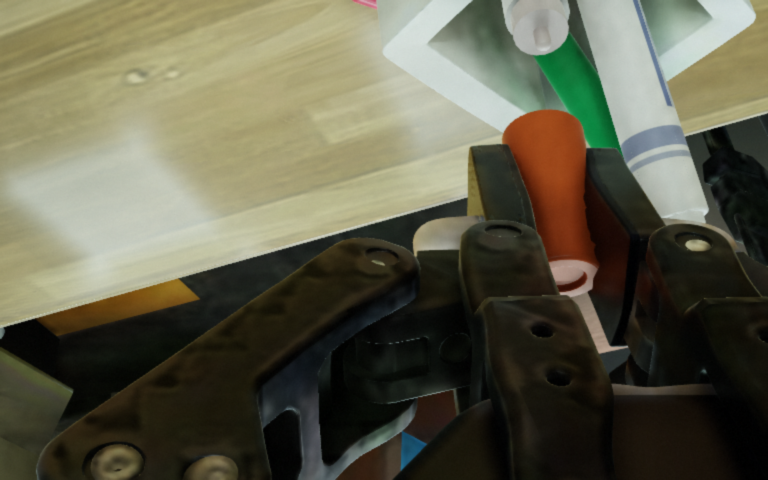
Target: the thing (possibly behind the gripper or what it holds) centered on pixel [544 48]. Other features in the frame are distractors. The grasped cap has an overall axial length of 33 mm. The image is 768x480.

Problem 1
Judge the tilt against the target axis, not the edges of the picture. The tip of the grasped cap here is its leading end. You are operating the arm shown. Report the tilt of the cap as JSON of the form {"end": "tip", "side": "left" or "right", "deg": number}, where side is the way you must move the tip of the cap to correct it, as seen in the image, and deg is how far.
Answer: {"end": "tip", "side": "left", "deg": 4}
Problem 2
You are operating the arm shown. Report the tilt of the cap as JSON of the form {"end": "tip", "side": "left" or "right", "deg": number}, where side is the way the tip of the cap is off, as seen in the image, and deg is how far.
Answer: {"end": "tip", "side": "right", "deg": 4}
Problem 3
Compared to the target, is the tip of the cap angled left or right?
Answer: Right.
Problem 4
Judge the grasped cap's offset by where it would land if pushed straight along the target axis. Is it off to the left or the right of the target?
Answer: left
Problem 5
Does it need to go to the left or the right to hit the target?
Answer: right
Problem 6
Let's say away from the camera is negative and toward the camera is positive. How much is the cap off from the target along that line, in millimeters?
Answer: +3 mm
